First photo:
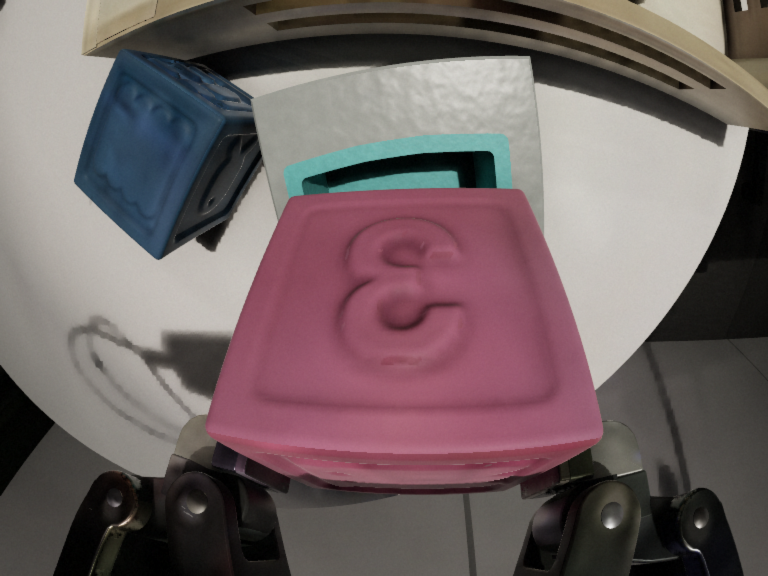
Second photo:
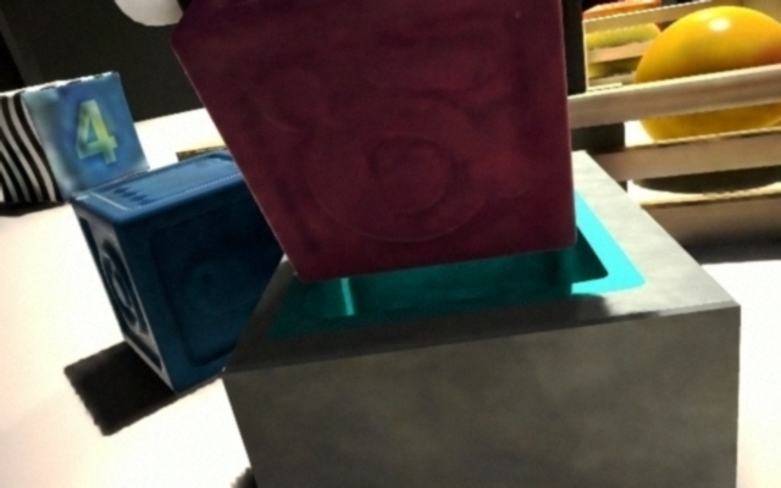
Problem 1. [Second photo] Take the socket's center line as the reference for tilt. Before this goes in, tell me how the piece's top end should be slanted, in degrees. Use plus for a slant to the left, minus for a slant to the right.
-5°
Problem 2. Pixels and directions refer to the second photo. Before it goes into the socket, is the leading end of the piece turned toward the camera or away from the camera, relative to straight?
away
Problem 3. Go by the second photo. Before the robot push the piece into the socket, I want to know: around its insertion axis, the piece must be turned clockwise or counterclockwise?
Counterclockwise
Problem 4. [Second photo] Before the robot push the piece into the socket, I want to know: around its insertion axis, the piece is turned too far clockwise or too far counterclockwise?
Too far clockwise
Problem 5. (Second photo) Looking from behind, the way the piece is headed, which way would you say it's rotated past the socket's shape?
Clockwise.
